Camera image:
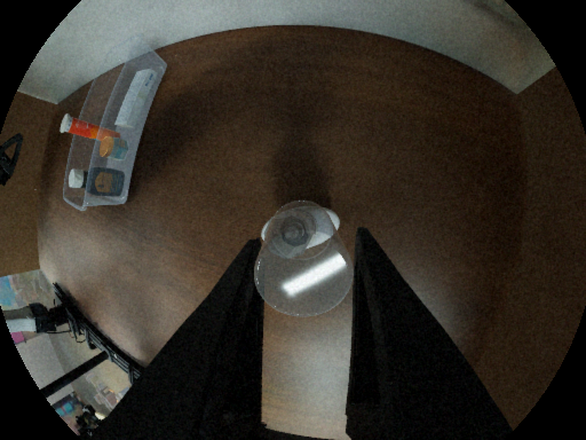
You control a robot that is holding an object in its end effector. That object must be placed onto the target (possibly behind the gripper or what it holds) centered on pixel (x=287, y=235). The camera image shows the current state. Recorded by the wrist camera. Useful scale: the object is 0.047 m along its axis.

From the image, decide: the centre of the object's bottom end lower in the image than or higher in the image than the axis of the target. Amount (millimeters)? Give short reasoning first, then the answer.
Leading end at (301, 231), target at (287, 235)
Gap along the axis ≈ 6.5 mm
Pushed straight on, it lands at (302, 230)
Its miss has a component of 5.2 px up in the image
Scale that way ≈ 1.88 px/mm
Offset = 5.2 / 1.88 = 2.8 mm
So: 2.8 mm higher

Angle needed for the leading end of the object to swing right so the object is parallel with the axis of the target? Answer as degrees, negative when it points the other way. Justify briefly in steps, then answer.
Leading end at (301, 231)
30 mm back along its center line: (302, 256)
If it were straight, that would be at (291, 239)
The difference has a component of 10.7 px right
At about 2.77 px/mm, that's 10.7 / 2.77 = 3.9 mm
Its rear end leans asin(3.9 / 30) = 7° that way, so its leading end points left
So: 7

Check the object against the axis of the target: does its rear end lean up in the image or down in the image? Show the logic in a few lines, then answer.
Leading end at (301, 231)
30 mm back along its center line: (302, 256)
If it were straight, that would be at (291, 239)
The difference has a component of 18.1 px down in the image
At about 2.75 px/mm, that's 18.1 / 2.75 = 6.6 mm
Its rear end leans asin(6.6 / 30) = 13° that way, so its leading end points up in the image
So: Down
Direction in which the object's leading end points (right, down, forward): [0.02, -0.25, 0.97]
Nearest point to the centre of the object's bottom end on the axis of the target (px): (284, 236)
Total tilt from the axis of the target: 15 deg
